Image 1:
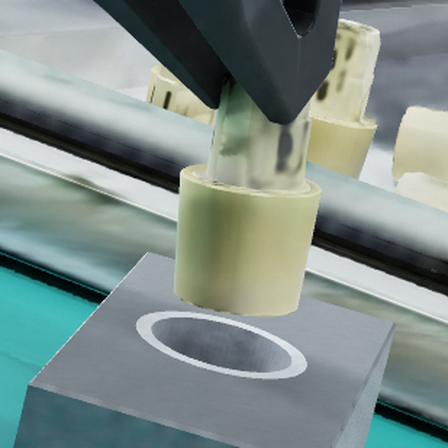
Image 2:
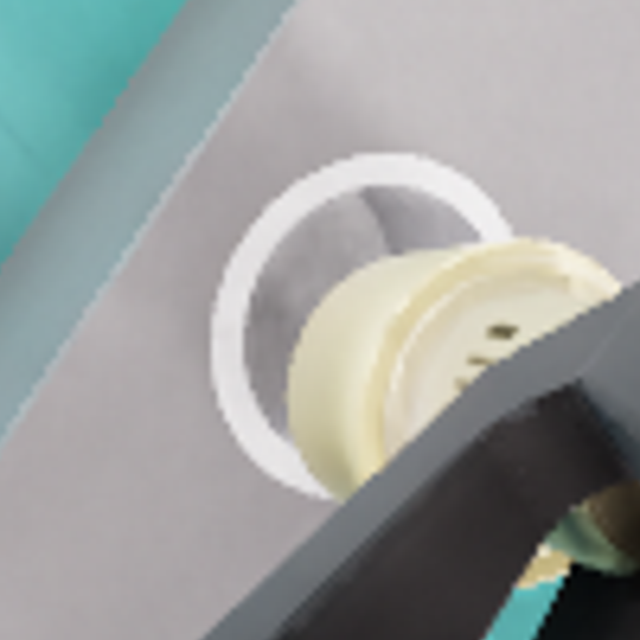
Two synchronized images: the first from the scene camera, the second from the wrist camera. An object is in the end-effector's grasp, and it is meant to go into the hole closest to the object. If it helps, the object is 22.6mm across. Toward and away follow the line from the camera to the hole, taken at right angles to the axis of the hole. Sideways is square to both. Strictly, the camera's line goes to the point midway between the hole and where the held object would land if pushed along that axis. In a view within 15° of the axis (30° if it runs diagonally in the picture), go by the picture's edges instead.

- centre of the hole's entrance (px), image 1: [221, 344]
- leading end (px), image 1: [235, 300]
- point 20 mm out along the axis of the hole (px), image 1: [250, 225]
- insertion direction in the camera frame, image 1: [-0.22, 0.95, 0.21]
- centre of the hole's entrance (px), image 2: [378, 325]
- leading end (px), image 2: [410, 384]
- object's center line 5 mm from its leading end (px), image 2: [435, 390]
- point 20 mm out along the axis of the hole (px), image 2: [494, 370]
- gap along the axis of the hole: 8.5 mm
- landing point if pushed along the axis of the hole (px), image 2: [365, 364]
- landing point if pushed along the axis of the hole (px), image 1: [222, 350]
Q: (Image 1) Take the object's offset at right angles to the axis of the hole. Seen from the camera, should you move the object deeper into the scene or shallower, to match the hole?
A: Deeper
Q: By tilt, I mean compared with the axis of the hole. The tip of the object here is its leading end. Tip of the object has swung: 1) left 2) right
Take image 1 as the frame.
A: 2
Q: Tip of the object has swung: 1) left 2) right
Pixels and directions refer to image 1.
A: 2
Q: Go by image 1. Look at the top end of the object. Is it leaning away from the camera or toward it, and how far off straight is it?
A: Away from the camera, 4 degrees
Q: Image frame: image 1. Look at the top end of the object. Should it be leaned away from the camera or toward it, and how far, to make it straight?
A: Toward the camera, 4 degrees
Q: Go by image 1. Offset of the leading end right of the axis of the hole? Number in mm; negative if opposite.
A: +0.5
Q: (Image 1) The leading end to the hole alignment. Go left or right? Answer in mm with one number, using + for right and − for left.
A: -0.5
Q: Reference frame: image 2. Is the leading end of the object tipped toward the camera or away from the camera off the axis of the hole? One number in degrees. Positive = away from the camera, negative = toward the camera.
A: +6
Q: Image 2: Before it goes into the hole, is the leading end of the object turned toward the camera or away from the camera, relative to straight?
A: away
